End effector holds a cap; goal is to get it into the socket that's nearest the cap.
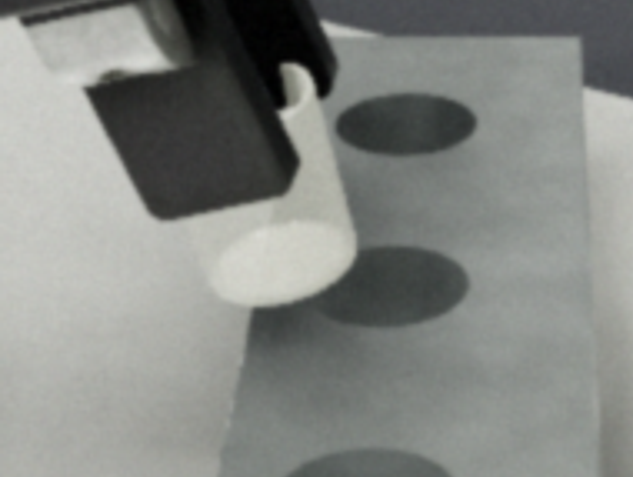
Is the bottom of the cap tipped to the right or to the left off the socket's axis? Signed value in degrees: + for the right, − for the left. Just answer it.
10
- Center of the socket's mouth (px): (388, 285)
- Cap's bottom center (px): (284, 265)
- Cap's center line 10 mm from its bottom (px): (266, 210)
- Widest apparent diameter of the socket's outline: 163 px
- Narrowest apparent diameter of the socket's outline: 80 px
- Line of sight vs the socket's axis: 60°
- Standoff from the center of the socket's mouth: 4.4 mm
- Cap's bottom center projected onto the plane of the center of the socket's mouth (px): (287, 290)
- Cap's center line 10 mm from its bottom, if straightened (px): (278, 207)
